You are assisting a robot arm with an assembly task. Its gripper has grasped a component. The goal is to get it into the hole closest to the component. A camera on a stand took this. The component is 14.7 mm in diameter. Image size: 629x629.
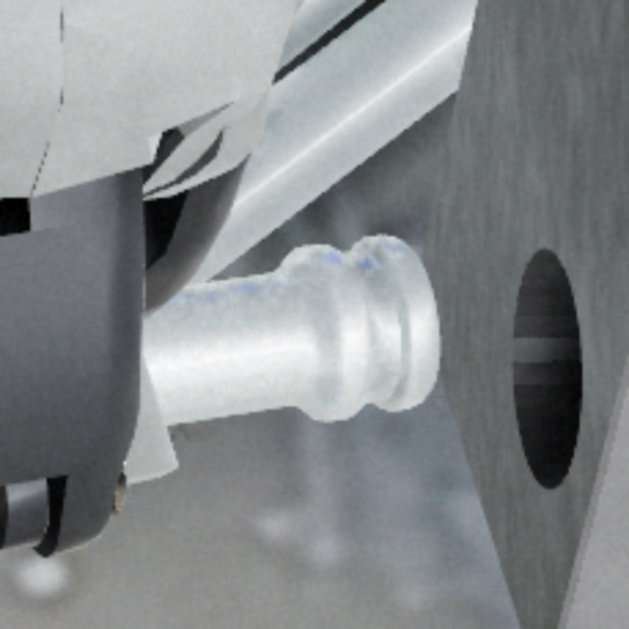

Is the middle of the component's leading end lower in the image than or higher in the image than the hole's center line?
higher

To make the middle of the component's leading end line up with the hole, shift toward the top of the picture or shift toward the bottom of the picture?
down

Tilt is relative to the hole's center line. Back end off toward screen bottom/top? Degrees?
Toward screen bottom, 7°

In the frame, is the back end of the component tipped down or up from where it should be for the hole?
down

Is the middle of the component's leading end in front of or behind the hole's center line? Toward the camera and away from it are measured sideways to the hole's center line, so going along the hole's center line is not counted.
behind

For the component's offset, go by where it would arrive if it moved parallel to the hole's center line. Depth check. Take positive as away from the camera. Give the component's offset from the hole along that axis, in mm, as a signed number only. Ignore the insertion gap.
+9.7

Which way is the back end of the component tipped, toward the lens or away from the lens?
Toward the lens

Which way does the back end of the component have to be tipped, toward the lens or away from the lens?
Away from the lens

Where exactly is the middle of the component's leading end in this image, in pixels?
(408, 320)

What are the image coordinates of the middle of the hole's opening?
(546, 369)

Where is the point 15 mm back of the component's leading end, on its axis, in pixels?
(242, 345)

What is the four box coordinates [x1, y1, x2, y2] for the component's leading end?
[374, 233, 443, 406]

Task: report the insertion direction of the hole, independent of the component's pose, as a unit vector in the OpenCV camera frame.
[0.96, -0.04, 0.26]

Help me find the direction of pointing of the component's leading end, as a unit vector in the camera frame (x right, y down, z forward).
[0.92, -0.16, 0.36]

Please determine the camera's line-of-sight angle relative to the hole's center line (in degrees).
73

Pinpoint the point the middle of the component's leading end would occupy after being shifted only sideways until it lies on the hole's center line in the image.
(441, 372)

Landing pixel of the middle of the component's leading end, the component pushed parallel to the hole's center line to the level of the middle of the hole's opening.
(512, 317)
